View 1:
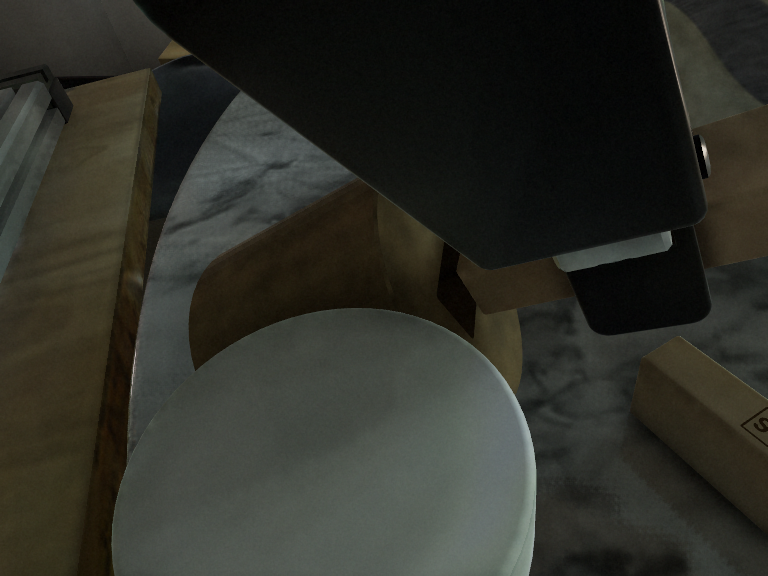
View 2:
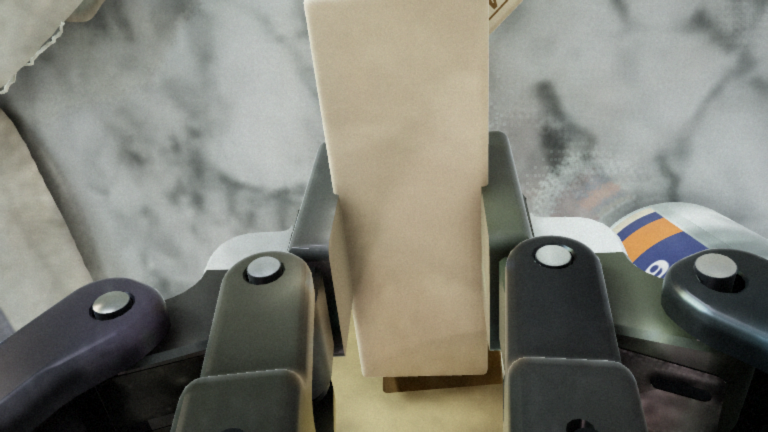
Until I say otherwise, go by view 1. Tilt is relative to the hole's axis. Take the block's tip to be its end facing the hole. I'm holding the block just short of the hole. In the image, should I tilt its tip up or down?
Down
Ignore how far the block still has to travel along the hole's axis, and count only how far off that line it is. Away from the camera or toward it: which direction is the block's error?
Away from the camera.
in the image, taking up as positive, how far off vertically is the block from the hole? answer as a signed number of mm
+3.3 mm
